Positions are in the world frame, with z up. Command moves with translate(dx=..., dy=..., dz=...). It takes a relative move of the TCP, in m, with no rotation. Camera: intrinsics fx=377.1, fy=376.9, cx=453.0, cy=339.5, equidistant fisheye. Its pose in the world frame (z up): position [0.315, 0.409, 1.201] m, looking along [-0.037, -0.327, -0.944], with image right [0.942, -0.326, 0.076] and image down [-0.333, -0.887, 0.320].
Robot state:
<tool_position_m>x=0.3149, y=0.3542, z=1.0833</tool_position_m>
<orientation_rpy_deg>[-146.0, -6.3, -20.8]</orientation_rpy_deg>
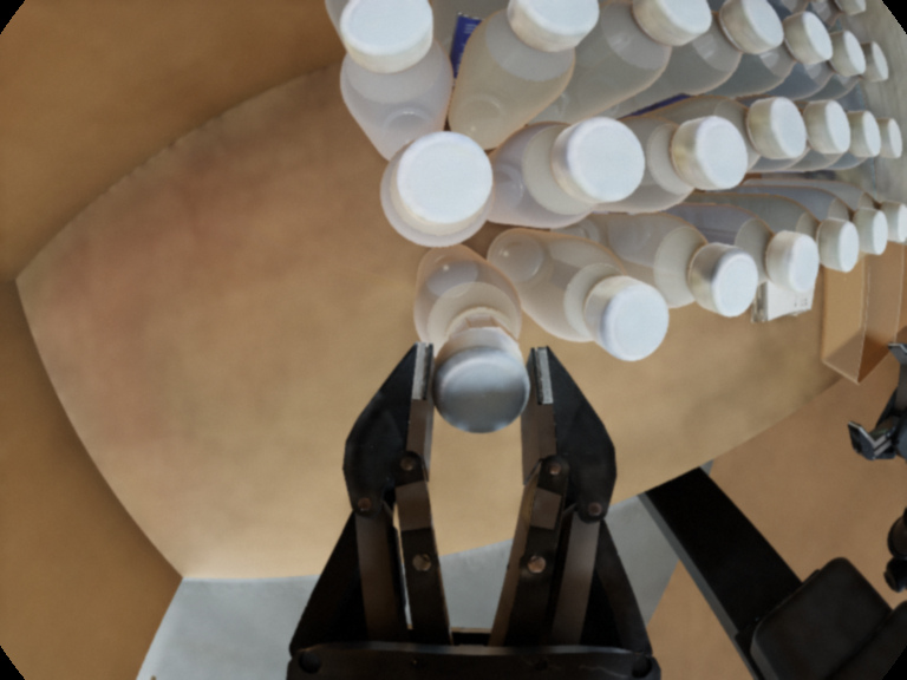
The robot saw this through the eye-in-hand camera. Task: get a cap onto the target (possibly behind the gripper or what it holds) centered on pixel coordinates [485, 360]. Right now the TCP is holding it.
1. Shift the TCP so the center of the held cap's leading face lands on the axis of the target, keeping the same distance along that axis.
translate(dx=0.0035, dy=0.0010, dz=0.0000)
